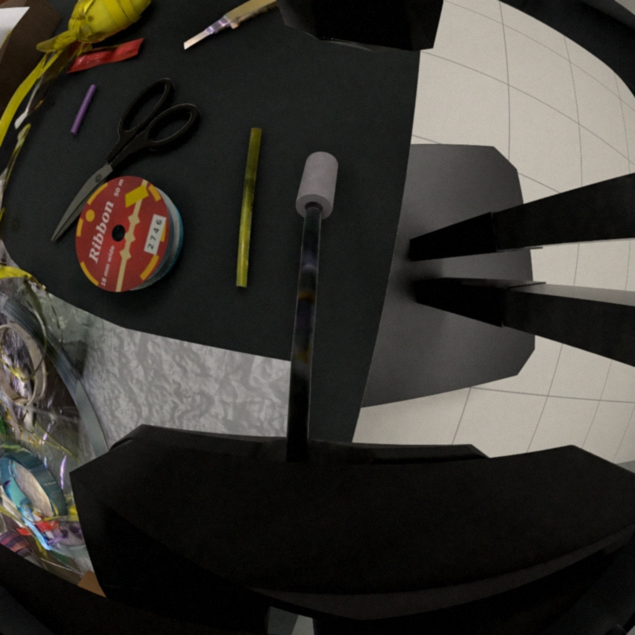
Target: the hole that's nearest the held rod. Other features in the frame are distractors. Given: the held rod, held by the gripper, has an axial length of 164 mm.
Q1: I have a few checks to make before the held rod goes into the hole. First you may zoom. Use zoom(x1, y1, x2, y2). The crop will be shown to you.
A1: zoom(260, 190, 360, 290)
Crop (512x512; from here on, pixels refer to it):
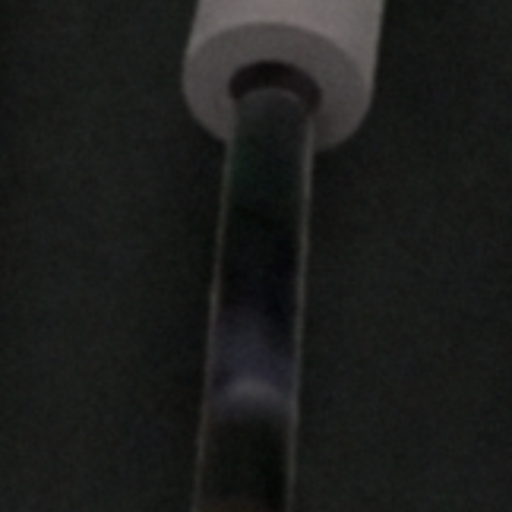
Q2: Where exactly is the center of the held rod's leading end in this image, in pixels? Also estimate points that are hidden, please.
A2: (272, 106)
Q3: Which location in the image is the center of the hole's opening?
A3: (275, 91)
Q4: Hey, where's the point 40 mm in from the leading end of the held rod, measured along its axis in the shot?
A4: (246, 460)
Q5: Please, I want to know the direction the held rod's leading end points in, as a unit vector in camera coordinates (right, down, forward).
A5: [0.05, -0.91, 0.40]
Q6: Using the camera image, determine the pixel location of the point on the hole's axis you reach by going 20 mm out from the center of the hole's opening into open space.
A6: (247, 242)
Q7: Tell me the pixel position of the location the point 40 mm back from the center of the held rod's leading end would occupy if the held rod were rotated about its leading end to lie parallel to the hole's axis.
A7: (212, 441)
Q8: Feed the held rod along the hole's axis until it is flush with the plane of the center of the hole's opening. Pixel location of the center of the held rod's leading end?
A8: (274, 95)
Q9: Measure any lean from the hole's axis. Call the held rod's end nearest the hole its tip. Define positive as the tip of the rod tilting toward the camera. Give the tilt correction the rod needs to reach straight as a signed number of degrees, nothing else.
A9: -3
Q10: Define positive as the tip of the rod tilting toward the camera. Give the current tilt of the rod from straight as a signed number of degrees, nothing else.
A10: 3
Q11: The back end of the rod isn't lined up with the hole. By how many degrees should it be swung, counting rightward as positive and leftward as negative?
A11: -4°
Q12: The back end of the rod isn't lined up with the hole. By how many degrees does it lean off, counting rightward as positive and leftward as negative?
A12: +4°
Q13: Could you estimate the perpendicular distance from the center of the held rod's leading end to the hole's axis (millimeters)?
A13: 1 mm
